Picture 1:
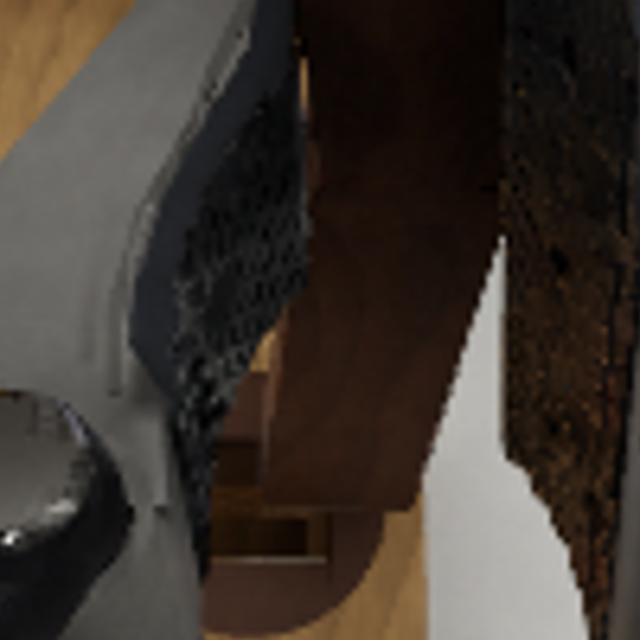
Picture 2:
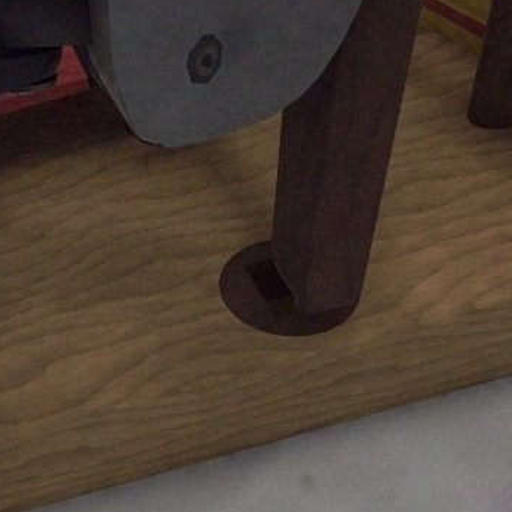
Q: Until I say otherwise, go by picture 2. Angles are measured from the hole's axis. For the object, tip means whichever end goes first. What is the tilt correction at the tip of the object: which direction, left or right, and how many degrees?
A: Right, 3°
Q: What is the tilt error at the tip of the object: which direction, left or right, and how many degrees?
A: Left, 3°
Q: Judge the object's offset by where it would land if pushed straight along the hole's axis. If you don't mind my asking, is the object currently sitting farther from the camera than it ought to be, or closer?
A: closer
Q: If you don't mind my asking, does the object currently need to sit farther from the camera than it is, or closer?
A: farther
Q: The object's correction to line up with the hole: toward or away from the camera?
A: Away
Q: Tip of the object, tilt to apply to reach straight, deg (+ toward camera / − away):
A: -2°
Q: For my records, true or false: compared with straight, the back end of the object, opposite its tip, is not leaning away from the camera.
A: False
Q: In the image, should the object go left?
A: Yes
